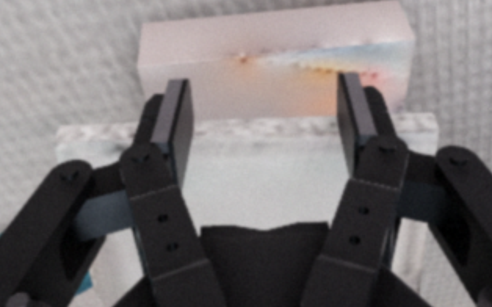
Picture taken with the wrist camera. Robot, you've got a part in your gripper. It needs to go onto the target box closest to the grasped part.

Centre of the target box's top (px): (281, 124)
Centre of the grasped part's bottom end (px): (255, 209)
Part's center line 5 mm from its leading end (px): (255, 219)
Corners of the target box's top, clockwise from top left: (135, 65), (417, 39), (395, 171), (168, 195)
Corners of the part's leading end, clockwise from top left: (57, 121), (441, 110), (413, 281), (104, 289)
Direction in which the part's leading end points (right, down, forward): [-0.02, -0.51, 0.86]
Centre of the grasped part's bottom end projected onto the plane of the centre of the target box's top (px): (247, 124)
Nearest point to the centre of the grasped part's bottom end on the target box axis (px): (293, 208)
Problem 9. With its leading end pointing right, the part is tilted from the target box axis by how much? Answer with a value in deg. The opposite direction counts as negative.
4.3
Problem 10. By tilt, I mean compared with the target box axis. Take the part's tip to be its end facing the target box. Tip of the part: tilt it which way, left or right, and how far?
4.3° to the left
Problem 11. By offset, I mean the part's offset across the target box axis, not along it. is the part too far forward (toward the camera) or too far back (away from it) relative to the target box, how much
too far forward, 2.8 mm
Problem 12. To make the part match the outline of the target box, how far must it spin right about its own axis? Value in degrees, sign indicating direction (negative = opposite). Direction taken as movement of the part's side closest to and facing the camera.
-1.1
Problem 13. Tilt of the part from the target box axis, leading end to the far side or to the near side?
Far side
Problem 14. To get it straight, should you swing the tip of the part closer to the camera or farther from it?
closer
